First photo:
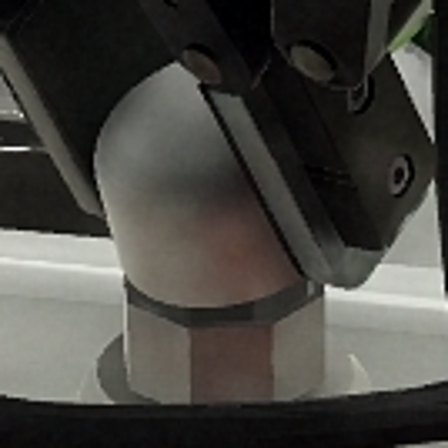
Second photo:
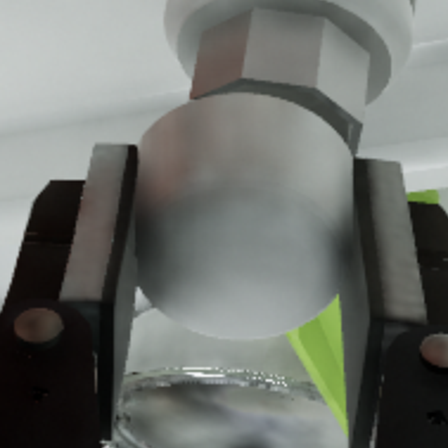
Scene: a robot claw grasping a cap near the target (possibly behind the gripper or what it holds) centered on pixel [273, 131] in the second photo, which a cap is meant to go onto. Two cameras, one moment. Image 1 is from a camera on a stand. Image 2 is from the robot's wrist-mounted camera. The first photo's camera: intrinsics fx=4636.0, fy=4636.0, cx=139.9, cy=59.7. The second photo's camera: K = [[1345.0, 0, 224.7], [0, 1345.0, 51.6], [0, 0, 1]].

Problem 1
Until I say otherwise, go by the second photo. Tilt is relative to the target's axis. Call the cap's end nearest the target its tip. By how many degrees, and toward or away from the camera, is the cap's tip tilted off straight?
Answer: 19 degrees, away from the camera.
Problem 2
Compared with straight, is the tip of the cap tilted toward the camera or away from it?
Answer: The tip is tilted 19° away from the camera.
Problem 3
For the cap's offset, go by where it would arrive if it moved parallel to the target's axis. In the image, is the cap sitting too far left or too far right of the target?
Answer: Left
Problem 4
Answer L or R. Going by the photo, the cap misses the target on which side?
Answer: L
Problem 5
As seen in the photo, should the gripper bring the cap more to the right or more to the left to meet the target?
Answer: It should bring it more to the right.
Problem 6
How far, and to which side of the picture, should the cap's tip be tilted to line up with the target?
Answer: 4° to the right
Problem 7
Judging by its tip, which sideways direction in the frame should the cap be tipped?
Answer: Right
